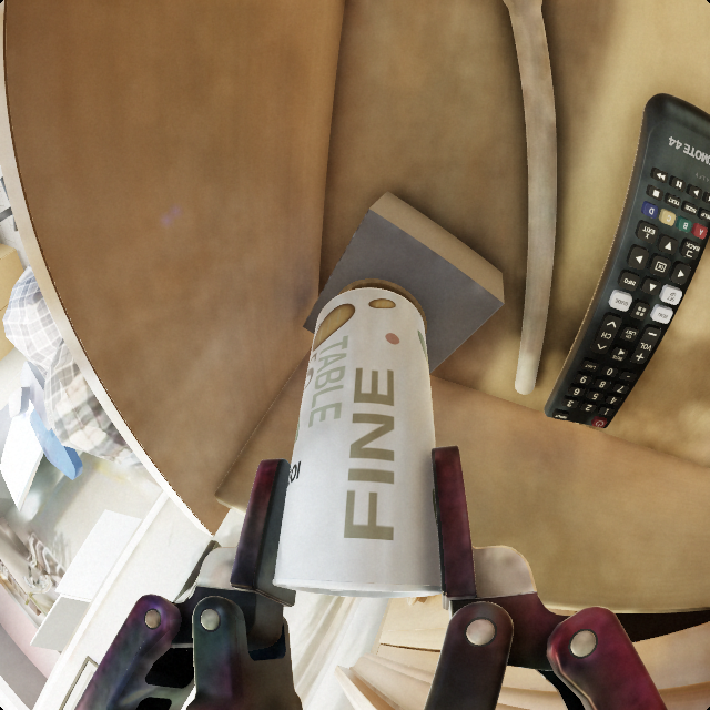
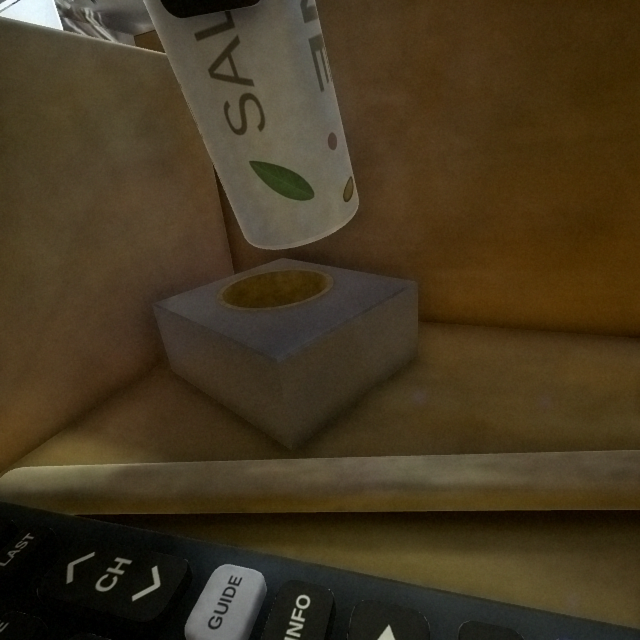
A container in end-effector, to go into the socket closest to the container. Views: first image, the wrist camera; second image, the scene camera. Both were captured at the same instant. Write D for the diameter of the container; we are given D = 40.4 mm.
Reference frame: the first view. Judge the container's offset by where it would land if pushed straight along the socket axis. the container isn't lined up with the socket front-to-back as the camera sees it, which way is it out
forward, toward the camera
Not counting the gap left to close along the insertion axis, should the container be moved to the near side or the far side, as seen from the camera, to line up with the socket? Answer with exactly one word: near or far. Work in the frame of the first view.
far
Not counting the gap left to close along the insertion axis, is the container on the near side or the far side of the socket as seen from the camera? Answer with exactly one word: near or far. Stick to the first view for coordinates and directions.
near
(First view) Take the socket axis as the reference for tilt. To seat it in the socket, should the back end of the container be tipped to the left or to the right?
left
